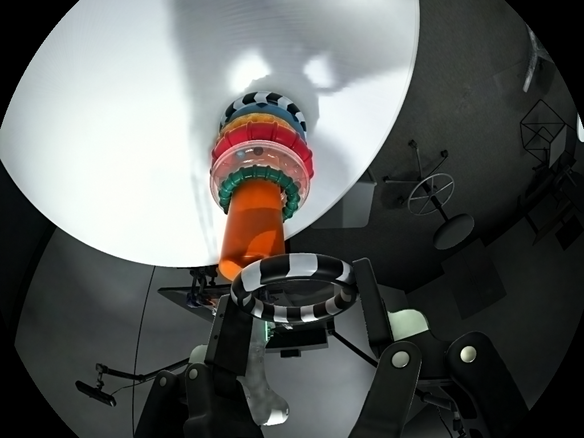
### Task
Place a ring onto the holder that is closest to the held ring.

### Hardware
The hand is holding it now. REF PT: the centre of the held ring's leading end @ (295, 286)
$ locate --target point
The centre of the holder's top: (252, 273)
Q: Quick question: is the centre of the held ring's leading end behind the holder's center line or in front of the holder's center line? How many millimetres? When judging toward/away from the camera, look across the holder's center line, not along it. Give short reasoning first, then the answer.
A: Leading end at (295, 286), holder at (252, 273)
Gap along the axis ≈ 16.6 mm
Pushed straight on, it lands at (293, 257)
Its miss has a component of 16.1 px toward the viewer
Scale that way ≈ 0.86 px/mm
Offset = 16.1 / 0.86 = 18.7 mm
Final answer: In front, 18.7 mm

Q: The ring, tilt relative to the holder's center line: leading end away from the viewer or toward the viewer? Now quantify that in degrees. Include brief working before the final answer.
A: If it were straight, the ring would be seen about 67° from end-on
It's seen about 62° from end-on
Its back end leans 67 - 62 = 5° toward the viewer, so its leading end points away from the viewer
Final answer: Away, 5 degrees

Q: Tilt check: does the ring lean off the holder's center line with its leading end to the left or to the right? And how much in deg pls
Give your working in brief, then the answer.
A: Leading end at (295, 286)
10 mm back along its center line: (296, 305)
If it were straight, that would be at (297, 306)
The difference has a component of 0.7 px to the left
At about 2.2 px/mm, that's 0.7 / 2.2 = 0.3 mm
Its back end leans asin(0.3 / 10) = 2° that way, so its leading end points to the right
Final answer: Right, 2 degrees

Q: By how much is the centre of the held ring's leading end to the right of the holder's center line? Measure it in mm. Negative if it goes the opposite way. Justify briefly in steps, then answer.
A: Leading end at (295, 286), holder at (252, 273)
Gap along the axis ≈ 16.6 mm
Pushed straight on, it lands at (293, 257)
Its miss has a component of 41.0 px to the right
Scale that way ≈ 1.82 px/mm
Offset = 41.0 / 1.82 = 22.5 mm
Final answer: +22.5

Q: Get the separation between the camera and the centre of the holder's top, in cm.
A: 12.6 cm

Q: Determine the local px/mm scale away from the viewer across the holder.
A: 0.8

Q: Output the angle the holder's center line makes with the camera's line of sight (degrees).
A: 64 degrees

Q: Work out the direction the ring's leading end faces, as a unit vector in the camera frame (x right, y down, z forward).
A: [-0.04, -0.69, 0.72]
